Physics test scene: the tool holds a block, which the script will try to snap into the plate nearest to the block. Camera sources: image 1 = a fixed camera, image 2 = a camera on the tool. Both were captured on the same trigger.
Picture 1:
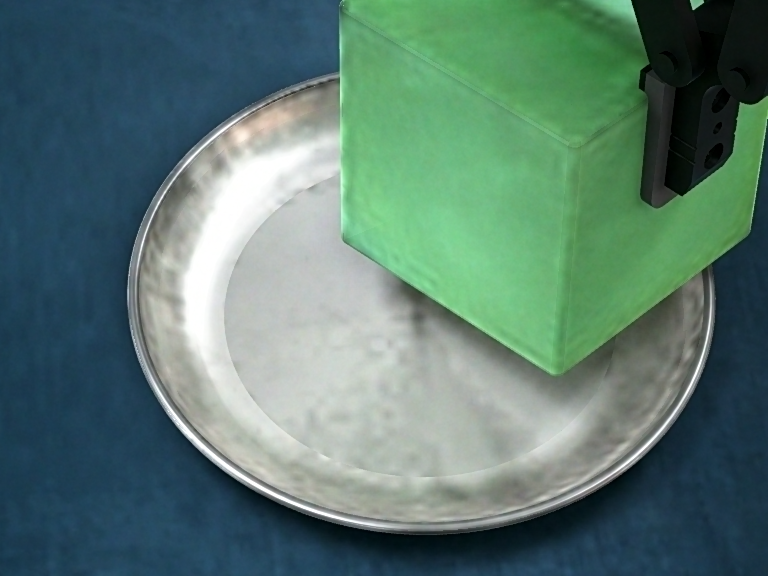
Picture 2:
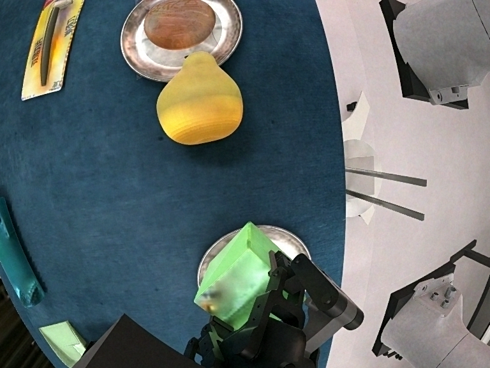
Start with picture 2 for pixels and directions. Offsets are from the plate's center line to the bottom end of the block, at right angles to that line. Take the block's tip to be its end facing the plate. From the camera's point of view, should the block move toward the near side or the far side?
Toward the far side.
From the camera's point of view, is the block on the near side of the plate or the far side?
The near side.
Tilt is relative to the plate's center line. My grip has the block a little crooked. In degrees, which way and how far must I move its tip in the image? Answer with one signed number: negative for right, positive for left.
8°
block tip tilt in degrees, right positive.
8
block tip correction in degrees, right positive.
-8
